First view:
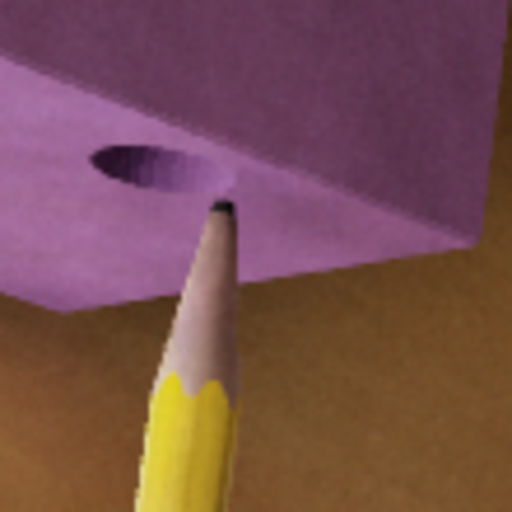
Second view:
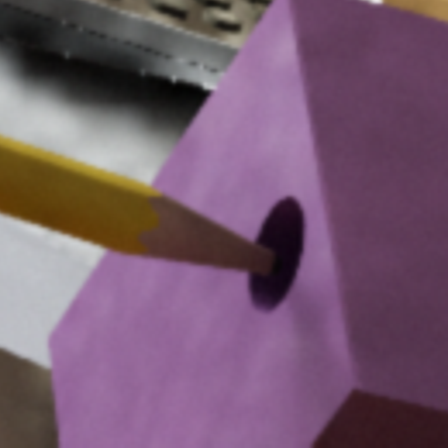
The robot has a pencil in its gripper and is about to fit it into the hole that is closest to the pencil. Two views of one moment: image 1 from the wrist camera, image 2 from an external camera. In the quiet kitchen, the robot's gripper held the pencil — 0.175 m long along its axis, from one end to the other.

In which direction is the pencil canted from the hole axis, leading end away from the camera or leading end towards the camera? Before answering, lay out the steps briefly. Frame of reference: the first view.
If it were straight, the pencil would be seen about 74° from end-on
It's seen about 70° from end-on
Its back end leans 74 - 70 = 4° towards the camera, so its leading end points away from the camera
Answer: away
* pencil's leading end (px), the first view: (225, 199)
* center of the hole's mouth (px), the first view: (163, 170)
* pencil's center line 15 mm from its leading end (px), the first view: (196, 379)
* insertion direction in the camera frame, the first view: [0.15, -0.91, 0.39]
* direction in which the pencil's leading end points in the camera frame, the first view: [0.14, -0.88, 0.45]
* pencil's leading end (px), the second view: (282, 268)
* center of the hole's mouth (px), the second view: (276, 255)
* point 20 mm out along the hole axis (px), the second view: (99, 211)
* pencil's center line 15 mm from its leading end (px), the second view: (151, 225)
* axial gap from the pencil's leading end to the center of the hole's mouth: 1.4 mm
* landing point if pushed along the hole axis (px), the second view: (294, 271)
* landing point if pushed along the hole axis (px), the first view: (227, 182)
